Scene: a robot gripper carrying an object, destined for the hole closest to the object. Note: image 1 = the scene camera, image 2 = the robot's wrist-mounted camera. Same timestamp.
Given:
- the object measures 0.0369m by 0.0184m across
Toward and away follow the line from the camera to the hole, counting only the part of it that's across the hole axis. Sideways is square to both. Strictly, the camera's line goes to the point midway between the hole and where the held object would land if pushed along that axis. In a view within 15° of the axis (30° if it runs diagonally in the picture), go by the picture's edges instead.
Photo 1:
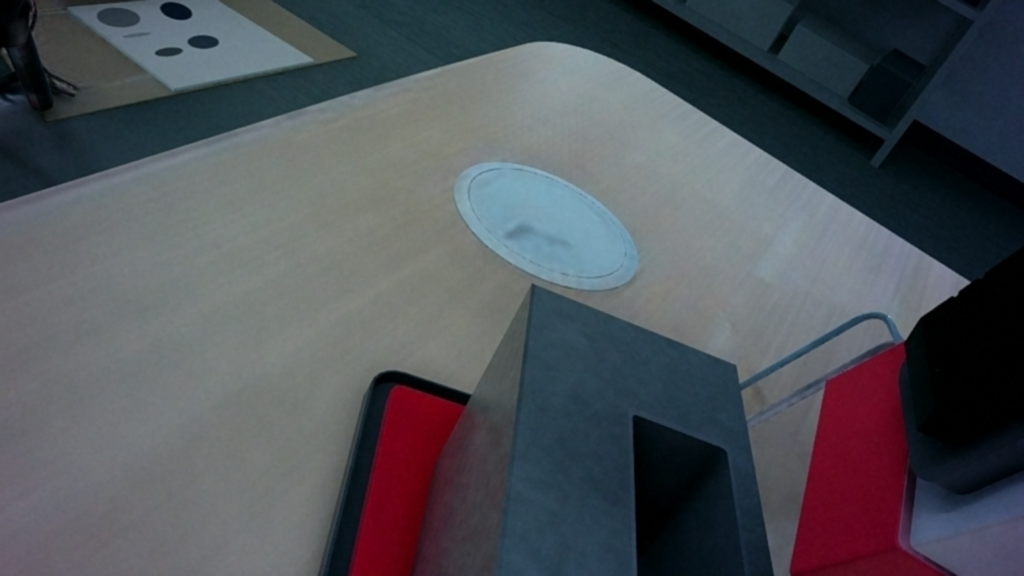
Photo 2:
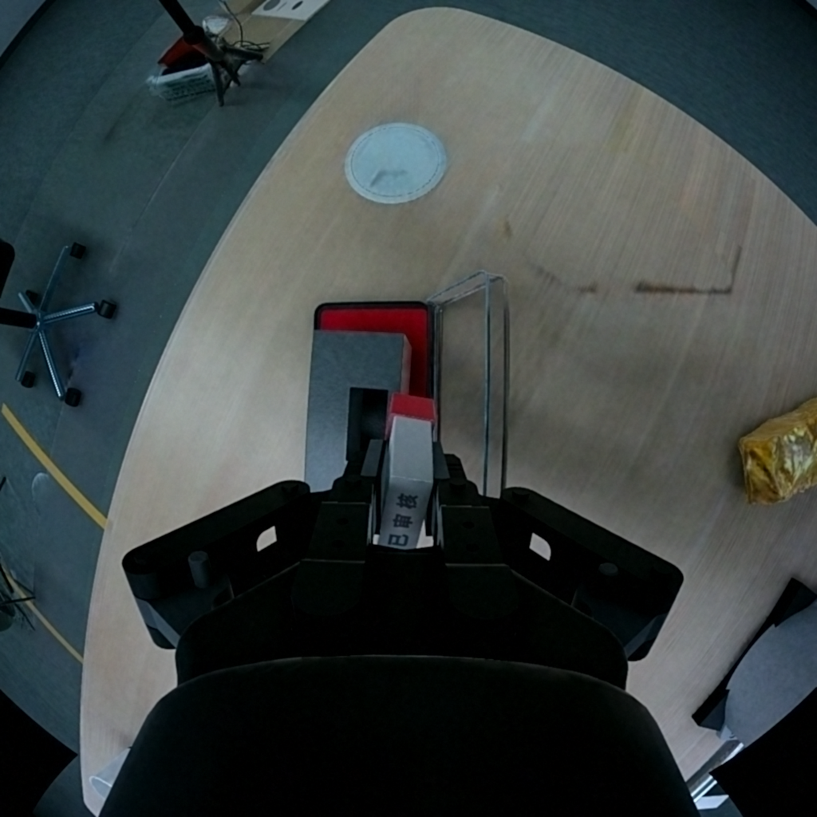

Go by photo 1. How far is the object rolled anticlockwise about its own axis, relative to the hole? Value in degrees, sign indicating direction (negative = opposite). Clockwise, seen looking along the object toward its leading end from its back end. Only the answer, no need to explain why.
-7
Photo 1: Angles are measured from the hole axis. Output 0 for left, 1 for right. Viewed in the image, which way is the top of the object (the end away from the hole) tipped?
1
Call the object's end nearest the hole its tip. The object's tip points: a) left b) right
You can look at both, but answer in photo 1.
a
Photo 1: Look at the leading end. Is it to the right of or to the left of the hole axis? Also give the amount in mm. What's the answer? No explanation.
right, 17.6 mm
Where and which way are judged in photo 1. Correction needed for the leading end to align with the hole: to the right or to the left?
left
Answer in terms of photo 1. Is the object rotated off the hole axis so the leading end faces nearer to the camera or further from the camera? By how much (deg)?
further, 16 degrees
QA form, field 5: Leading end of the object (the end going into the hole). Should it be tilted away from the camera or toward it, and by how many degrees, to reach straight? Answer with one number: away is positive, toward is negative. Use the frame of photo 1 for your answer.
-16°
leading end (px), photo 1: (853, 497)
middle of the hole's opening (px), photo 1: (687, 511)
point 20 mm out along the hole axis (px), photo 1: (750, 434)
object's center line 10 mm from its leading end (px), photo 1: (899, 481)
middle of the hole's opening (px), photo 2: (366, 425)
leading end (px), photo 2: (406, 432)
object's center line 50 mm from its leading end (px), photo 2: (403, 496)
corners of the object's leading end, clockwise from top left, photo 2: (393, 392), (433, 399), (418, 468), (380, 462)
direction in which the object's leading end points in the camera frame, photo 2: [0.01, -0.40, 0.91]
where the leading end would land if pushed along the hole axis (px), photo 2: (408, 429)
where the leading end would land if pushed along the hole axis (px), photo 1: (798, 553)
